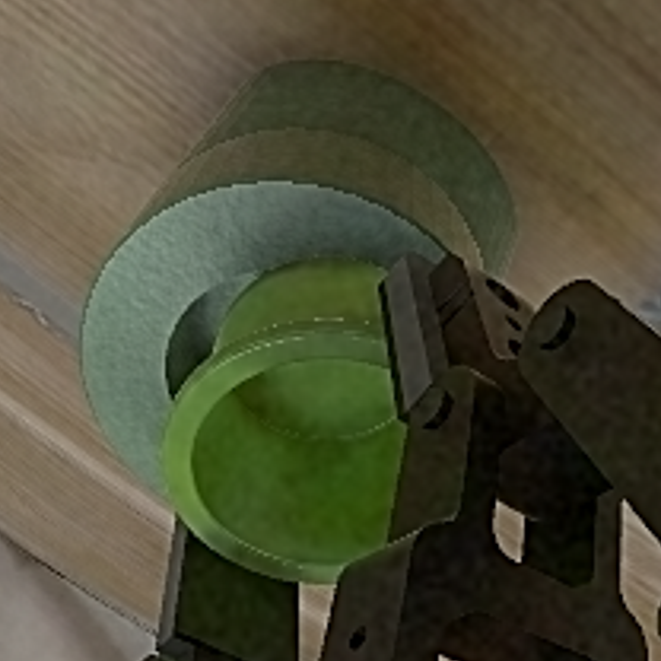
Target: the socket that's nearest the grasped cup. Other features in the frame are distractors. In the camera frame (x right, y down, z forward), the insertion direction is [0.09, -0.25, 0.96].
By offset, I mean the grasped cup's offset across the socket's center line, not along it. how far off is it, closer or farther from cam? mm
closer, 11 mm
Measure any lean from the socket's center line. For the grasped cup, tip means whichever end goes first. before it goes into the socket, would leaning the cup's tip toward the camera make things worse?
yes
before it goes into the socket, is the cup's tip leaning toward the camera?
yes
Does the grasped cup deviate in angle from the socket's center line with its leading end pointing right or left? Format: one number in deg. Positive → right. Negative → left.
-5
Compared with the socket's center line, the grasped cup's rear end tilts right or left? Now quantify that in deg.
right, 5°
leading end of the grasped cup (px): (327, 351)
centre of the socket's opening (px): (284, 380)
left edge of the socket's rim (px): (165, 355)
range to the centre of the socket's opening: 19.0 cm
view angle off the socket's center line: 31°
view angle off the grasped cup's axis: 33°
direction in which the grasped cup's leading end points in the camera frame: [0.01, -0.32, 0.95]
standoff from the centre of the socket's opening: 5 mm
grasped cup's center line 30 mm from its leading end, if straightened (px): (312, 441)
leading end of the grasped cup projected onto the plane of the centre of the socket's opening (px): (329, 339)
